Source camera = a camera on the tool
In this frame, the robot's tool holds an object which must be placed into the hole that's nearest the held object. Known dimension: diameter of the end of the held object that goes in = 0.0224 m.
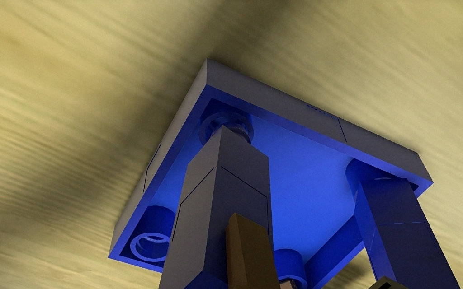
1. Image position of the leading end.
(229, 137)
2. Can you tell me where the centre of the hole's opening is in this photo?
(226, 134)
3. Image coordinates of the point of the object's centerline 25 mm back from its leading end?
(227, 160)
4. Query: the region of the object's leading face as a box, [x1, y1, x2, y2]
[211, 121, 248, 153]
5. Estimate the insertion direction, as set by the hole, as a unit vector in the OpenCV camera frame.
[-0.03, -0.62, 0.79]
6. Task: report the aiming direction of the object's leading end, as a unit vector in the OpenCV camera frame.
[0.04, -0.49, 0.87]
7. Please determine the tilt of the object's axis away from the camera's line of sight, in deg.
28
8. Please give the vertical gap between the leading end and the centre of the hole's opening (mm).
6.1
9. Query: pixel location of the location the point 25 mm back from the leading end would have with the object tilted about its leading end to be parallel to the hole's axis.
(231, 167)
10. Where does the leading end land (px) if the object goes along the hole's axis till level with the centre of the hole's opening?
(229, 131)
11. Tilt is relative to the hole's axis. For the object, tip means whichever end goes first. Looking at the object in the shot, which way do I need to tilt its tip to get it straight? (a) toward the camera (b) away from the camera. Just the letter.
a
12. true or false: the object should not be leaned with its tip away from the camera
true
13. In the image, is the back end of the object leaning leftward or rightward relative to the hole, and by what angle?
Leftward, 4°
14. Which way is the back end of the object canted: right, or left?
It's canted left.
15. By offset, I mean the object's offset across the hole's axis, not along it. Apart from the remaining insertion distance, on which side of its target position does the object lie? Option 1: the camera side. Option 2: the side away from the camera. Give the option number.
1
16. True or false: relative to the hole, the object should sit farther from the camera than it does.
True
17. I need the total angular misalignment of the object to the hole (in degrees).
10
